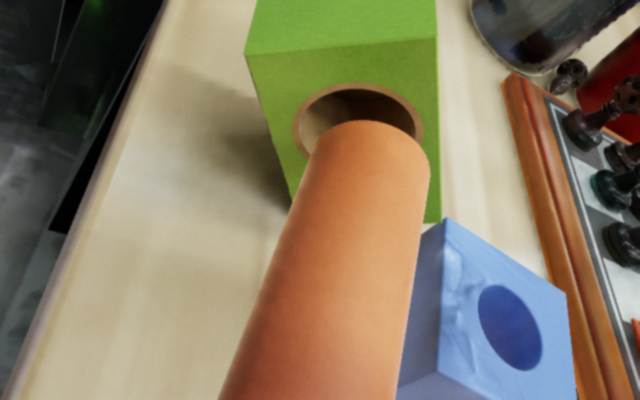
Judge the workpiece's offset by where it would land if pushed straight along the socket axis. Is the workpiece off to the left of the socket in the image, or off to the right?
It's off to the right.
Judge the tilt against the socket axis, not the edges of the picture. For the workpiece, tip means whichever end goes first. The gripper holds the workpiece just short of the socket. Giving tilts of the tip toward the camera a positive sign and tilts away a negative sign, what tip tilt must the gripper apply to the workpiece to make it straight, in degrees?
+6°
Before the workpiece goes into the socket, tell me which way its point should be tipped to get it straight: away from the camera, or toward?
Toward
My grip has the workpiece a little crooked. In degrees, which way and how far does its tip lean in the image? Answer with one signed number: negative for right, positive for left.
-9°
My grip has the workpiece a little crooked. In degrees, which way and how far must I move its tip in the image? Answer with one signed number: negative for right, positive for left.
9°
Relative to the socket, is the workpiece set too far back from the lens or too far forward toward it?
Too far forward toward the lens, 11.5 mm.
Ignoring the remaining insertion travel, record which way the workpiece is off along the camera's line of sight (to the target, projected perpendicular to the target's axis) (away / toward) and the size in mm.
Toward, 11.5 mm
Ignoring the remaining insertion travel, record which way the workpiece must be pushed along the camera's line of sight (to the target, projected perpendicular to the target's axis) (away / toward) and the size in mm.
Away, 11.5 mm
